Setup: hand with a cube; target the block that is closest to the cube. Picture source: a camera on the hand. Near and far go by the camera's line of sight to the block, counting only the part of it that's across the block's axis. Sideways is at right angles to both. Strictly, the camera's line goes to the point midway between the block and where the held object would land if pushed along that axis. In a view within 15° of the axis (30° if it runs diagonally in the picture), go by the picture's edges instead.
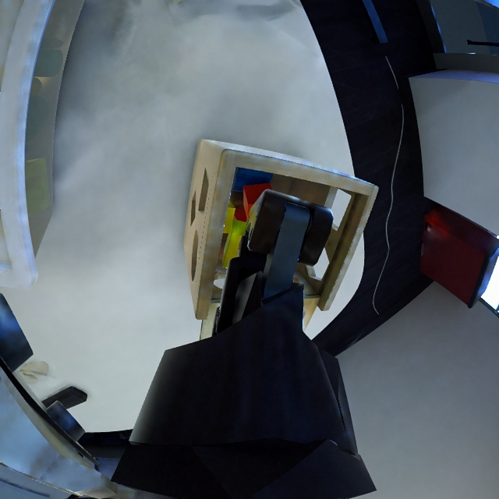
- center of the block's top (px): (219, 220)
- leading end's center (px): (245, 238)
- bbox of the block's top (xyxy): [203, 205, 235, 233]
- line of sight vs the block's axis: 24°
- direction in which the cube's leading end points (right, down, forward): [-0.04, -0.46, 0.89]
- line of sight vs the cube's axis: 25°
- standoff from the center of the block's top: 47 mm
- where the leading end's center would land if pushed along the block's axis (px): (232, 219)

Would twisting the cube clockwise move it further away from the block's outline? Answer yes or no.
Yes

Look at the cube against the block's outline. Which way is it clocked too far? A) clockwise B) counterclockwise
A

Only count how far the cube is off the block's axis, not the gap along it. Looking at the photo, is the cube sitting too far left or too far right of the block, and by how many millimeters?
Too far right, 12 mm

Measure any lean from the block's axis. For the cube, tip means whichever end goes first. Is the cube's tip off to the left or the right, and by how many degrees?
The right, 13°

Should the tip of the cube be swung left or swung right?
It should be swung left.

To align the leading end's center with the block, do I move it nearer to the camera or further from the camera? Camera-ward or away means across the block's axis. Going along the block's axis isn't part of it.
nearer

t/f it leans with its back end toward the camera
true

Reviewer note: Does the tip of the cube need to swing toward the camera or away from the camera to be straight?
The tip needs to swing 9° toward the camera.
